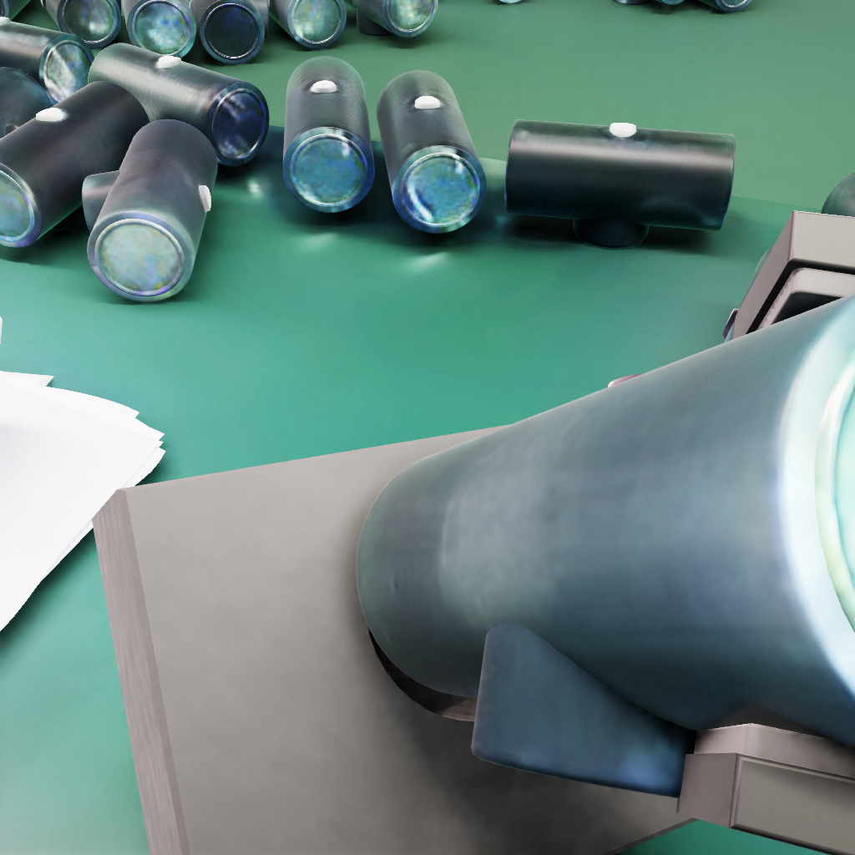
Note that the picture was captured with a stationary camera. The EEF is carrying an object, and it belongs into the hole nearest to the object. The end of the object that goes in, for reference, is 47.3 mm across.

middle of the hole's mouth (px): (475, 598)
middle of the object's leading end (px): (466, 570)
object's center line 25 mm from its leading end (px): (530, 563)
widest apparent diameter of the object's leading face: 243 px
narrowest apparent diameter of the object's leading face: 214 px
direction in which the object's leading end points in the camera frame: [-0.40, 0.18, 0.90]
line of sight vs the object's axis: 26°
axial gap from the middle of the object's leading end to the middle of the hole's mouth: 9 mm
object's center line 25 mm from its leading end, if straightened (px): (530, 561)
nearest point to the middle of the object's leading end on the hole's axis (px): (495, 596)
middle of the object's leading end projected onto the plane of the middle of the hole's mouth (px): (448, 573)
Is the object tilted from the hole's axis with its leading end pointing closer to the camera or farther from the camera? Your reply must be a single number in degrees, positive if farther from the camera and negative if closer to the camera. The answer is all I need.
0
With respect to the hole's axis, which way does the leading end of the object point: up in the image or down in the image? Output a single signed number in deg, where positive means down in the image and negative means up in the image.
-1
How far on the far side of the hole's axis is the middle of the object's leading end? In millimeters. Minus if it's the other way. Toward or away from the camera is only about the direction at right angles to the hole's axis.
-6
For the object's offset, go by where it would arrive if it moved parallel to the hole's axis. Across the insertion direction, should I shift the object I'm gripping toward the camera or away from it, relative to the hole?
I should shift it away from the camera.
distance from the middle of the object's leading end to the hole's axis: 8 mm
